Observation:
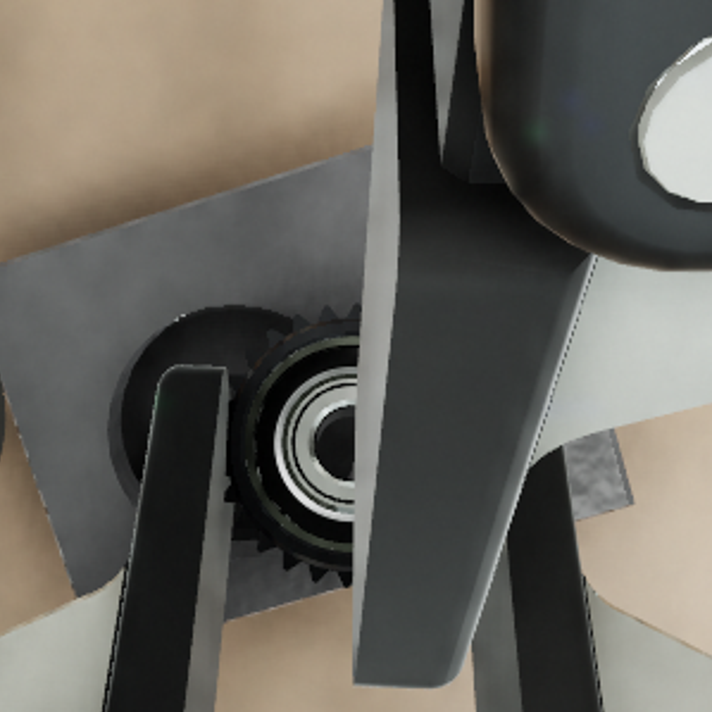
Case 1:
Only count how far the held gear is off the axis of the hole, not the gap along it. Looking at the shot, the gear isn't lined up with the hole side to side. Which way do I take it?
Left
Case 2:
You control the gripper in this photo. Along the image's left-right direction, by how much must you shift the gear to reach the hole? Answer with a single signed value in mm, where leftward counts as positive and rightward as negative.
+13.3 mm
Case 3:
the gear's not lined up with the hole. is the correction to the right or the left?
to the left
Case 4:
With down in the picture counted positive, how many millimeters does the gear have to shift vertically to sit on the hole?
-0.9 mm
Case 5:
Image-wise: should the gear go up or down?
Up
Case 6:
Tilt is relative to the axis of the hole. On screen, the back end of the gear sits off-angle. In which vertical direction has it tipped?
Up
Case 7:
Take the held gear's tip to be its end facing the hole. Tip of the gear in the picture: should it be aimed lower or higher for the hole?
higher
